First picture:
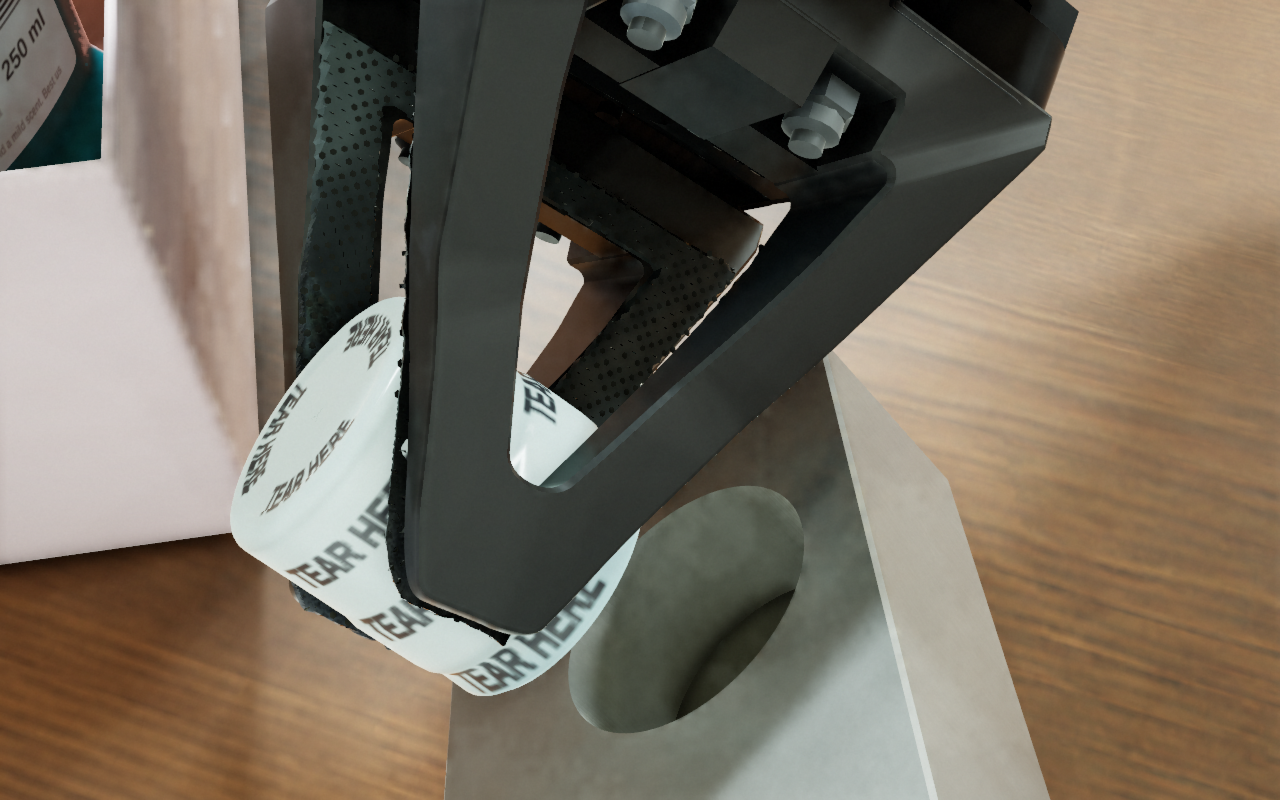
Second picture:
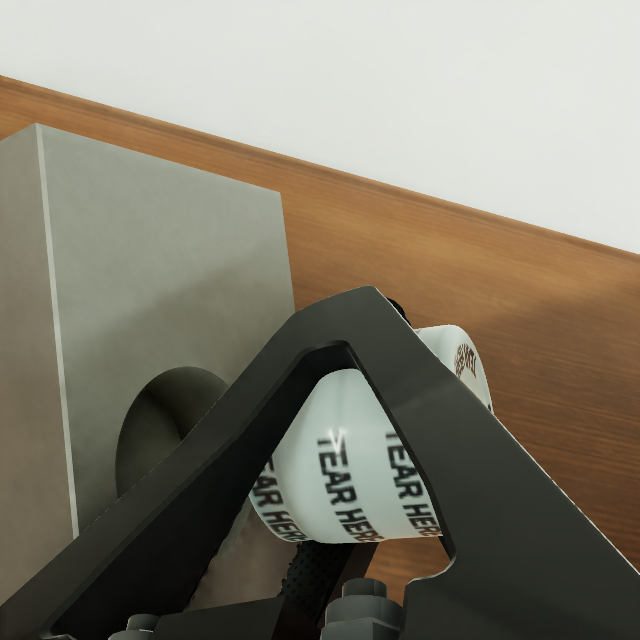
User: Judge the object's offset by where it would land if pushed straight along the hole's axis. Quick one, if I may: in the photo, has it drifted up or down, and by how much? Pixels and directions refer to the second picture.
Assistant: Up, 2.5 mm

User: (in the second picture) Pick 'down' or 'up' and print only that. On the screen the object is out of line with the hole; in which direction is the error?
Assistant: up

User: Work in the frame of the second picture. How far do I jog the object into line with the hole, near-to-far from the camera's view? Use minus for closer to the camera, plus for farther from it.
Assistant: -7.0 mm

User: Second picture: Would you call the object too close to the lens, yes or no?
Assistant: No

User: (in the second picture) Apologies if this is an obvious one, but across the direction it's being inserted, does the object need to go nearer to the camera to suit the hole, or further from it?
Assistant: nearer

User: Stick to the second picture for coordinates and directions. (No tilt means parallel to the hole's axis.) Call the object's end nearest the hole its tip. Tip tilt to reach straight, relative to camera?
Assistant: 8° away from the camera.

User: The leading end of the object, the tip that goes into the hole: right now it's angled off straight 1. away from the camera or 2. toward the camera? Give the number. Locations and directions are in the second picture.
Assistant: 2
